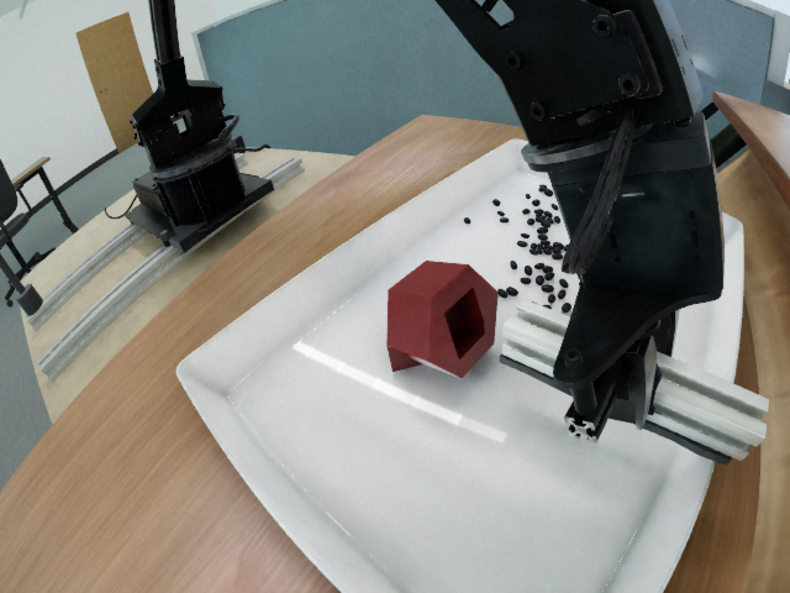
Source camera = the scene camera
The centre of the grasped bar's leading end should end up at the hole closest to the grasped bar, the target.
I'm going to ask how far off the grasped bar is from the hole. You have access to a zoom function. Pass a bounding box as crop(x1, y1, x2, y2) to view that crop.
crop(400, 230, 560, 390)
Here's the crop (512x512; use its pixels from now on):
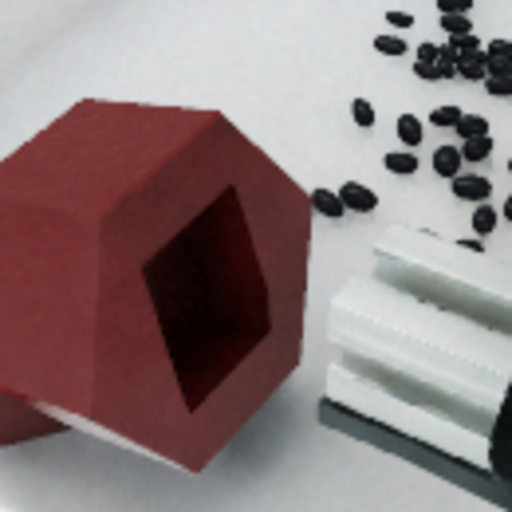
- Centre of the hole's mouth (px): (212, 299)
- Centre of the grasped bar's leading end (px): (353, 321)
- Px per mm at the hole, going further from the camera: 4.0
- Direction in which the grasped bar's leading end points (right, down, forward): [-0.74, -0.32, 0.59]
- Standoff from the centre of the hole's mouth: 24.6 mm
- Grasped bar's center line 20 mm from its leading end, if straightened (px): (471, 349)
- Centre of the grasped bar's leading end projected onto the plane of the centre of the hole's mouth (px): (227, 291)
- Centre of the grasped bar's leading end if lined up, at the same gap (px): (339, 330)

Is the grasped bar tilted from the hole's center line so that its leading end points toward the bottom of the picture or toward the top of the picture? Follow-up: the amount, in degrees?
Up, 9°

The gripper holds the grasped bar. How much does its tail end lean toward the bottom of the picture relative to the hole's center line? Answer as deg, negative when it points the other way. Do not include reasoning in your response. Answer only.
+9

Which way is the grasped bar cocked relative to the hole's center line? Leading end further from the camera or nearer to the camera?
Nearer

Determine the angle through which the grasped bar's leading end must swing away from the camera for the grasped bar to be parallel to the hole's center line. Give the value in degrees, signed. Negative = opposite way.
+15

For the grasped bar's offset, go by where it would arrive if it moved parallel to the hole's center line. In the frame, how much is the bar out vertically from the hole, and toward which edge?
1.7 mm, toward the top edge

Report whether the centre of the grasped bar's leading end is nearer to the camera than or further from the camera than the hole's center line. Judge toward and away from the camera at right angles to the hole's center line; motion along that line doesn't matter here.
Further

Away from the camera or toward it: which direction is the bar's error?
Away from the camera.
